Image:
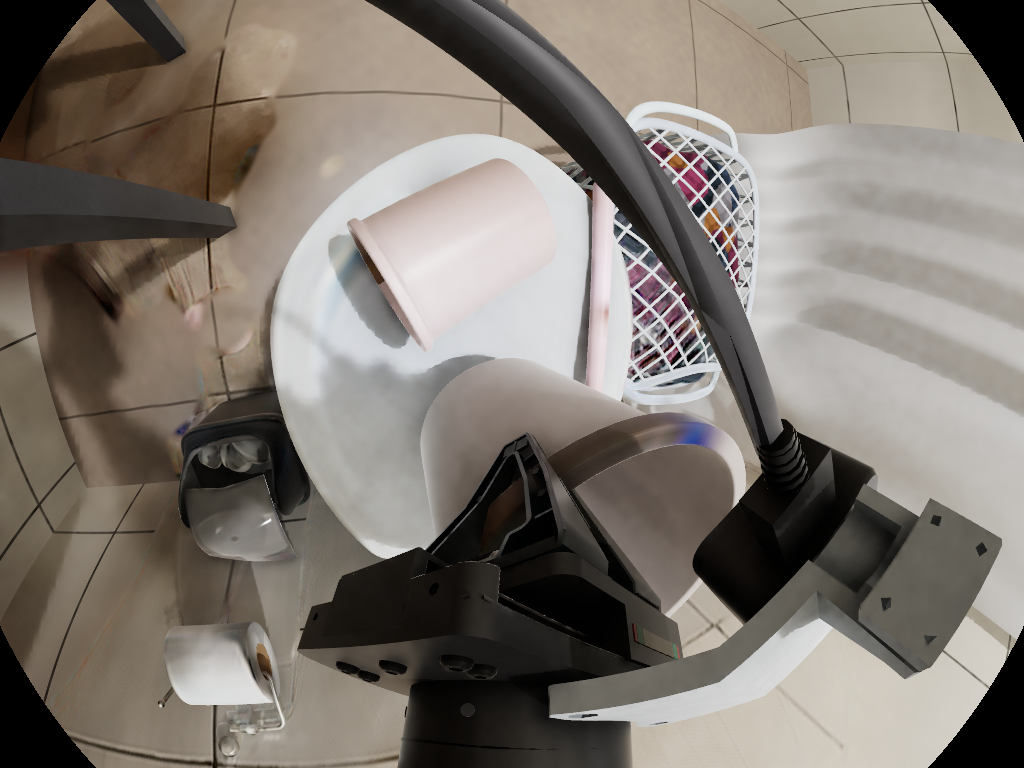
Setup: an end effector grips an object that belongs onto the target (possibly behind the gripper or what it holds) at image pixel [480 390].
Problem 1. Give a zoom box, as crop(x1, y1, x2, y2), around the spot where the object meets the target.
crop(130, 150, 640, 660)
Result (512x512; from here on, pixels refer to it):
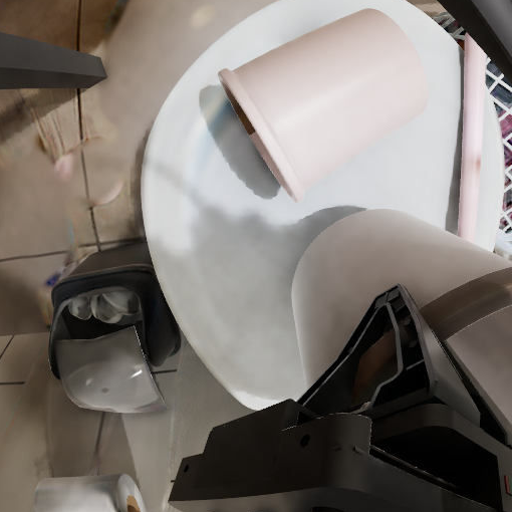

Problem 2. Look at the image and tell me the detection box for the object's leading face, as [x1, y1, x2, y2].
[291, 208, 444, 353]

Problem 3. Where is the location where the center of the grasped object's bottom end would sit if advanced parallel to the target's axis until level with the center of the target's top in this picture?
[351, 261]

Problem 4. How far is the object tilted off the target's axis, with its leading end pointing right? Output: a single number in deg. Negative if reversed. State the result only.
0.8

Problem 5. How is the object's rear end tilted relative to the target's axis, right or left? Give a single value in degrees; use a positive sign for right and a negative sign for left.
-0.8

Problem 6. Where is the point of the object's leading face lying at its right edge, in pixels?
[444, 273]

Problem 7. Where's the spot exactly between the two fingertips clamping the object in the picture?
[399, 302]

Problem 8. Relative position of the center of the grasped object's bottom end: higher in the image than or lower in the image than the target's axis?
lower

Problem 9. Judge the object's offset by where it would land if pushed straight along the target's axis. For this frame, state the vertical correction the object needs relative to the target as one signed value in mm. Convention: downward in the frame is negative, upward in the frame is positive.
+20.1 mm

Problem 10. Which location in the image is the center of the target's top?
[351, 241]

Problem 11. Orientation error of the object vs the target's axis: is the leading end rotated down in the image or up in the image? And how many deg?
0.6° up

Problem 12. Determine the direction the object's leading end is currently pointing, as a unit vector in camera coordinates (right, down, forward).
[-0.37, -0.35, 0.86]

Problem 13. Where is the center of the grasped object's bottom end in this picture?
[372, 287]
